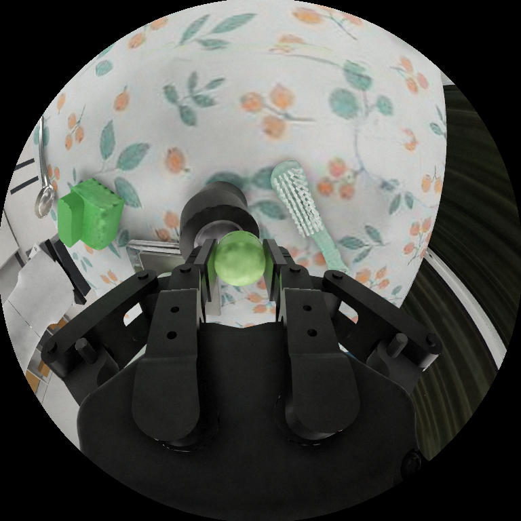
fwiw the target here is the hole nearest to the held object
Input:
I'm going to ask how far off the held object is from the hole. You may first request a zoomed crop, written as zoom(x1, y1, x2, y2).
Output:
zoom(190, 180, 300, 290)
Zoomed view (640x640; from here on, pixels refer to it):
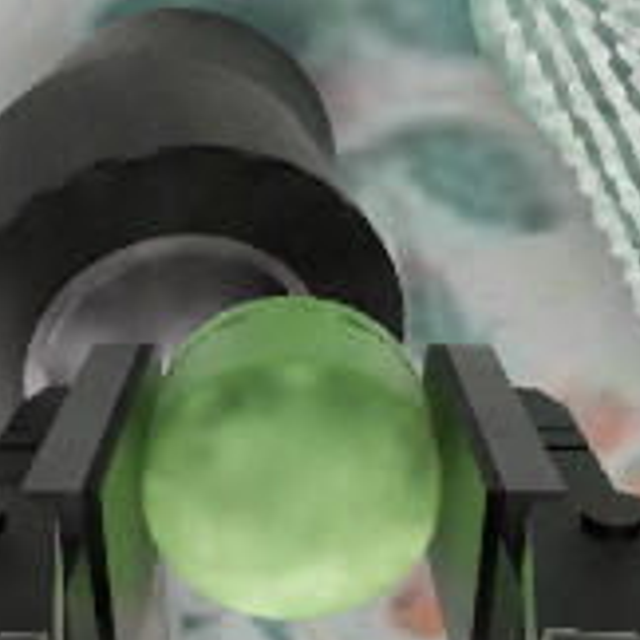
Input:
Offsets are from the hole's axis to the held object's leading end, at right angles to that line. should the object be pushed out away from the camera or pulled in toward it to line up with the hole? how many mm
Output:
pulled in toward the camera, 2.8 mm
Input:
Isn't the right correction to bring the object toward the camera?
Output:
Yes
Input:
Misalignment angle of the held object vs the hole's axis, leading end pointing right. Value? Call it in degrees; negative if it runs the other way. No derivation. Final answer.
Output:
11
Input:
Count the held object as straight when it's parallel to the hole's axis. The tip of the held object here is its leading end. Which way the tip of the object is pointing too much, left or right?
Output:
It points too much to the right.
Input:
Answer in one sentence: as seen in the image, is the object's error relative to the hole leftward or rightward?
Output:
Its error is rightward.
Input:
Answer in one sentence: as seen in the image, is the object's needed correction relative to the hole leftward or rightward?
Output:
Its needed correction is leftward.
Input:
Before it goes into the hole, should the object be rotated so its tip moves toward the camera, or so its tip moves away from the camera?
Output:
It should be rotated so its tip moves toward the camera.
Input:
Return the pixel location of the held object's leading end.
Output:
x=291, y=425
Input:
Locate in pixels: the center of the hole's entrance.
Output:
x=178, y=373
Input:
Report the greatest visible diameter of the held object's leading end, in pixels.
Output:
273 px
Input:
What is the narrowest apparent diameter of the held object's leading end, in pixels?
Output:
244 px
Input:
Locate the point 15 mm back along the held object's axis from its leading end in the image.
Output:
x=292, y=493
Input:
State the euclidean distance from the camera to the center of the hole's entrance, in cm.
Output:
12.5 cm
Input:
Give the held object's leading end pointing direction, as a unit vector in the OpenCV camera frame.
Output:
[-0.11, -0.48, 0.87]
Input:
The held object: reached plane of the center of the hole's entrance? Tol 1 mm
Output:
No
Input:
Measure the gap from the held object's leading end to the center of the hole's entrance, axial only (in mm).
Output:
12.8 mm
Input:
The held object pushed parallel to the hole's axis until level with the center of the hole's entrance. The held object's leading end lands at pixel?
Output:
x=264, y=362
